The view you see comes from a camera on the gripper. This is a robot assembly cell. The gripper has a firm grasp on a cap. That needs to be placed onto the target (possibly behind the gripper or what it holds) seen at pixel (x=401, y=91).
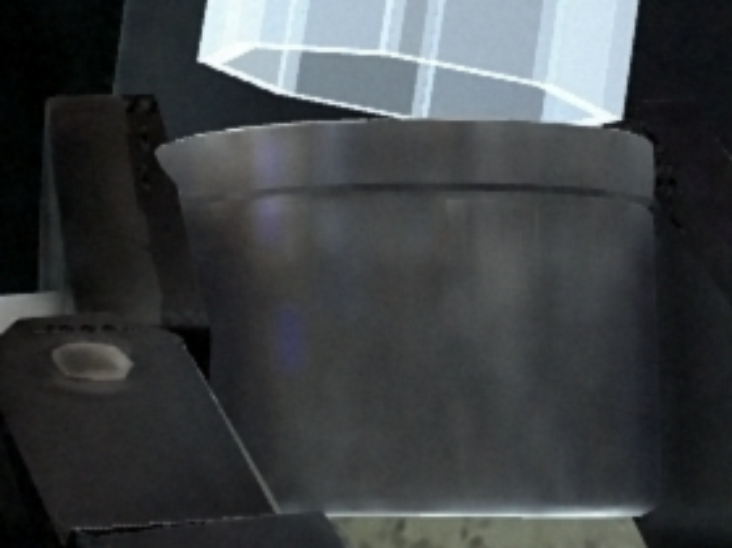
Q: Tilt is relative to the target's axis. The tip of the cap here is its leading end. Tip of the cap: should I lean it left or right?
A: Right.

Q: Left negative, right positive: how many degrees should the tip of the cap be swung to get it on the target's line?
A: 10°

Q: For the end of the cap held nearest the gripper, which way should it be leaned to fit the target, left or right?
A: left

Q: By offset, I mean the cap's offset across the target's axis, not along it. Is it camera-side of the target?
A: No.

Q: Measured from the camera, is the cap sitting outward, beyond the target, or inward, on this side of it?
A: Outward
